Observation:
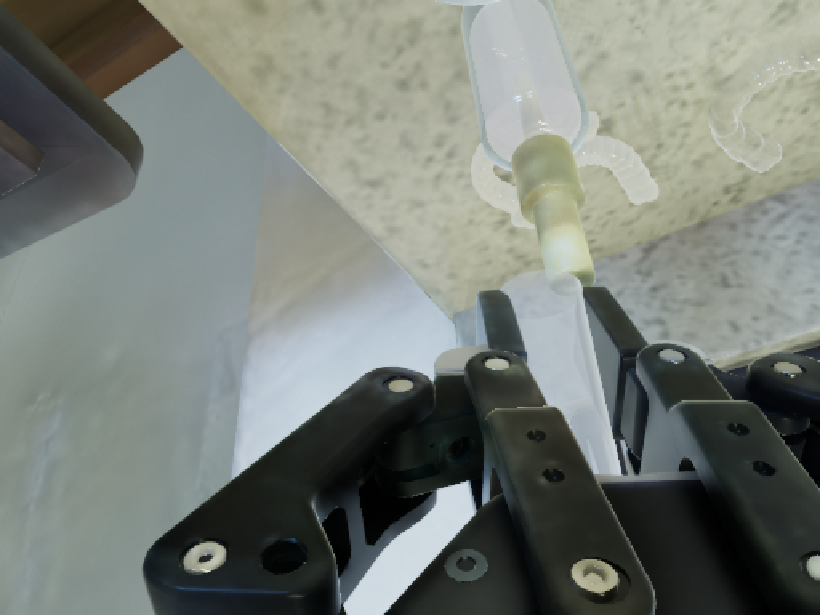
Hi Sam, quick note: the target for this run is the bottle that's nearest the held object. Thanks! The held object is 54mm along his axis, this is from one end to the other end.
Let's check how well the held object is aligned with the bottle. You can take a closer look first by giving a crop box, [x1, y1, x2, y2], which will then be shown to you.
[410, 220, 660, 470]
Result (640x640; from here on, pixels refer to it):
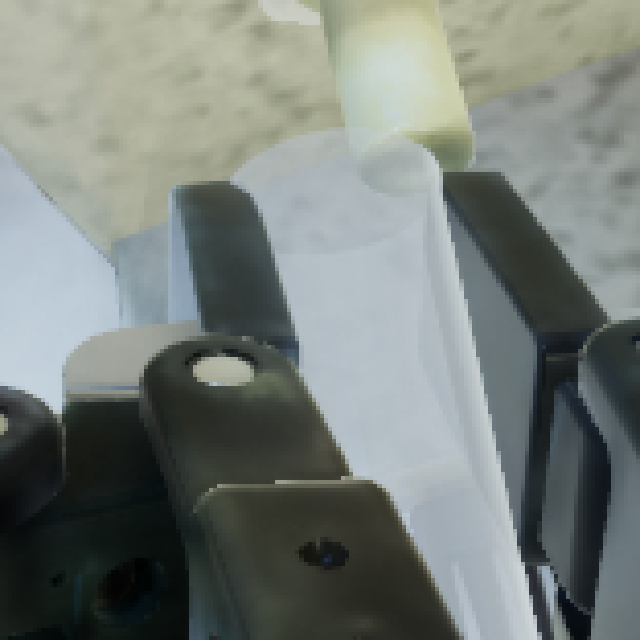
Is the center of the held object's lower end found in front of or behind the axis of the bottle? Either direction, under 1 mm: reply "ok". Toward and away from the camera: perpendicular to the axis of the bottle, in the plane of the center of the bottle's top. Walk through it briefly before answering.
Leading end at (330, 194), bottle at (417, 165)
Gap along the axis ≈ 4.4 mm
Pushed straight on, it lands at (323, 159)
Its miss has a component of 26.2 px toward the viewer
Scale that way ≈ 5.95 px/mm
Offset = 26.2 / 5.95 = 4.4 mm
Final answer: in front
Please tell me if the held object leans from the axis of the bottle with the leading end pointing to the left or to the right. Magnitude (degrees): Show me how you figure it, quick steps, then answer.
Leading end at (330, 194)
30 mm back along its center line: (379, 469)
If it were straight, that would be at (385, 466)
The difference has a component of 6.9 px to the left
At about 11.59 px/mm, that's 6.9 / 11.59 = 0.6 mm
Its rear end leans asin(0.6 / 30) = 1° that way, so its leading end points to the right
Final answer: 1 degree right
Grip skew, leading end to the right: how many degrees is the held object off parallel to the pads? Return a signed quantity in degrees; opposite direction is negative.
-1
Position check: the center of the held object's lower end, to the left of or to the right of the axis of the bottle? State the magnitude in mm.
8.8 mm left
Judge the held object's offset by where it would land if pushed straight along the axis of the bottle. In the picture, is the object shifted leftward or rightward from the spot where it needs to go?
It's shifted leftward.
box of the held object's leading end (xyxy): [221, 127, 440, 255]
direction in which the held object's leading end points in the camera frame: [-0.03, -0.82, 0.58]
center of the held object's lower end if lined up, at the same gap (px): (425, 200)
